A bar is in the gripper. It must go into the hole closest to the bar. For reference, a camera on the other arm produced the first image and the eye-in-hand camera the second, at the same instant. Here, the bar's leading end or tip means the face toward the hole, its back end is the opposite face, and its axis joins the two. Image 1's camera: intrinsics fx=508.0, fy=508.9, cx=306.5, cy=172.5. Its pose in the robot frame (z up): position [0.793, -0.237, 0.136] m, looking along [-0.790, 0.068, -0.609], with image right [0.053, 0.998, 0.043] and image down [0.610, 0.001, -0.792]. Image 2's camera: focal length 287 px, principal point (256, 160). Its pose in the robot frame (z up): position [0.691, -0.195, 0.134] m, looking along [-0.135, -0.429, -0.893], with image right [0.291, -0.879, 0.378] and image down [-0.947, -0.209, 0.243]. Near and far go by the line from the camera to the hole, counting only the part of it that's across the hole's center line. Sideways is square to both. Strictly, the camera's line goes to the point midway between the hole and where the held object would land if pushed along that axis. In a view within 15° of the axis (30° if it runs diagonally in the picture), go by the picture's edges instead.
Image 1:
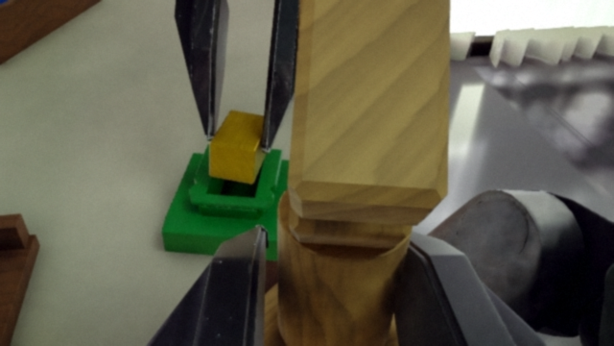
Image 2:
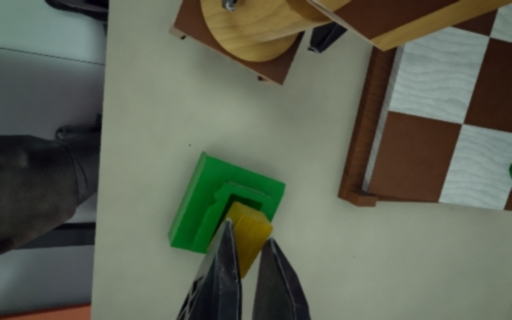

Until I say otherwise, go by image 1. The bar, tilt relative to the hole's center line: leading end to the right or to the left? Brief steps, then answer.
Leading end at (240, 162)
10 mm back along its center line: (241, 138)
If it were straight, that would be at (239, 139)
The difference has a component of 2.3 px to the right
At about 2.82 px/mm, that's 2.3 / 2.82 = 0.8 mm
Its back end leans asin(0.8 / 10) = 5° that way, so its leading end points to the left
=> Left

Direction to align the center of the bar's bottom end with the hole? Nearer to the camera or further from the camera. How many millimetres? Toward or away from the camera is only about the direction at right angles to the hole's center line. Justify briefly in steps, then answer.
Image 1: leading end at (240, 162), hole at (237, 172)
Image 2: leading end at (235, 231), hole at (235, 225)
Let g be the gap along the axis, d the offset away from image 1's camera, and s the offset to the right in image 1
s ≈ 1.3 mm
In image 1 it looks 3.7 mm out along the axis: 0.79 g + 0.61 d = 3.7
In image 2 it looks -1.8 mm across the axis (right is positive): -0.69 d - 0.72 s = -1.8
Solving: g = 3.7 mm, d = 1.3 mm
=> Nearer, 1.3 mm

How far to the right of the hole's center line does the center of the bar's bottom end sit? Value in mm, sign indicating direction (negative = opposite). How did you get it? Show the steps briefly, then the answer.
Leading end at (240, 162), hole at (237, 172)
Gap along the axis ≈ 3.8 mm
Pushed straight in, it lands at (240, 170)
Its miss has a component of 3.6 px to the right
Scale that way ≈ 2.71 px/mm
Offset = 3.6 / 2.71 = 1.3 mm
=> 1.3

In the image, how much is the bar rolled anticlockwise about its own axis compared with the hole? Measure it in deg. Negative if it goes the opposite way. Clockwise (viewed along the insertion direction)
-5

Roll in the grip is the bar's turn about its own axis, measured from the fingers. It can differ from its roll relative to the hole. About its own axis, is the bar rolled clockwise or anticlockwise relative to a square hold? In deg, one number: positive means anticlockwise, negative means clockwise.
-8
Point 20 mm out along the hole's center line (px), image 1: (234, 126)
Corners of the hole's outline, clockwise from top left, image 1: (221, 149), (266, 152), (255, 198), (205, 194)
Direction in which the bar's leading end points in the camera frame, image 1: [-0.12, 0.82, 0.55]
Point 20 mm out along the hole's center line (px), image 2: (251, 247)
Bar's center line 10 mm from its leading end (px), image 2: (240, 243)
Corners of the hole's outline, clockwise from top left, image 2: (230, 192), (263, 202), (240, 255), (206, 248)
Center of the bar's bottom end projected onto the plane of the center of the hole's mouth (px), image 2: (232, 227)

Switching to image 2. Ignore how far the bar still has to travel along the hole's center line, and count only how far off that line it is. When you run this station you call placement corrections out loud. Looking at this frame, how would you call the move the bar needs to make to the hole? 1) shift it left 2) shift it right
2

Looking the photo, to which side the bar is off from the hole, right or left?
Left
